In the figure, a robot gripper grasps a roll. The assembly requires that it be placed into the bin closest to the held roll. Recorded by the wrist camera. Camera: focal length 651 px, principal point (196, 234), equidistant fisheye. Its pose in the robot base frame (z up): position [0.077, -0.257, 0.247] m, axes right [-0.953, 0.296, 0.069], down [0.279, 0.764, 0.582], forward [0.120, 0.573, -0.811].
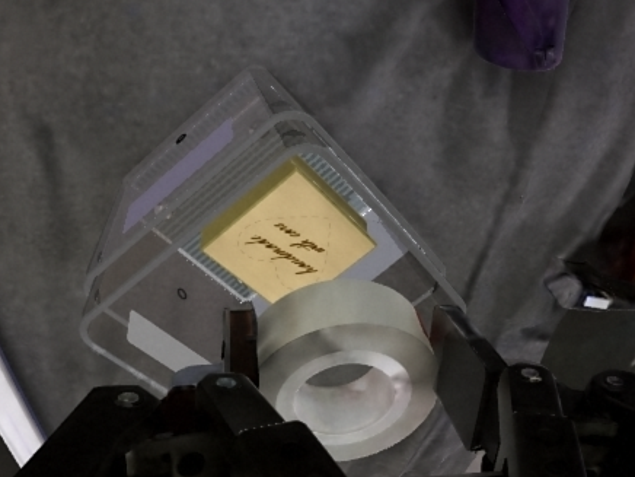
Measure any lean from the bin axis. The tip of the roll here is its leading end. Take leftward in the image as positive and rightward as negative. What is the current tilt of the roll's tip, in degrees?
-3.7°
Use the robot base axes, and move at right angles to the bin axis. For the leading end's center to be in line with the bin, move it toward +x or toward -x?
+x
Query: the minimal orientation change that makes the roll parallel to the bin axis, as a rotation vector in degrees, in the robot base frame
[-5, -4, 0]
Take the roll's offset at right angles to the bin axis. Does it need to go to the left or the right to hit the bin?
left
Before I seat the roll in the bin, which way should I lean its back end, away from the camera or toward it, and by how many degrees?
Away from the camera, by 4.9 degrees.
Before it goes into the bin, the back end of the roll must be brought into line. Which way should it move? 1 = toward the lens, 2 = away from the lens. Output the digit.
2
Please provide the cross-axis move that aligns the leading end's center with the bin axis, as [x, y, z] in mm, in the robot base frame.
[12.9, 9.7, 0.0]
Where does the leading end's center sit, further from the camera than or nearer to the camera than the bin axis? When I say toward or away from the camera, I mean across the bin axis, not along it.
nearer
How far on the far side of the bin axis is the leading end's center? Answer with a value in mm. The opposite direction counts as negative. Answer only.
-9.7
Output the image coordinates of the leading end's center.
(334, 352)
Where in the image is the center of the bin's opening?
(283, 326)
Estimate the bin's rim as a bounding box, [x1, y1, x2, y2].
[76, 141, 467, 447]
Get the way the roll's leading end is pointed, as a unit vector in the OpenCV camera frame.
[0.02, -0.53, 0.85]
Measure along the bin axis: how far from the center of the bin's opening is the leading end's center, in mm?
25.9 mm
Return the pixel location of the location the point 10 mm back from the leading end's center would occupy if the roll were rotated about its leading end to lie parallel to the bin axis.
(342, 378)
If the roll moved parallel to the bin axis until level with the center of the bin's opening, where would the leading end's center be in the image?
(316, 294)
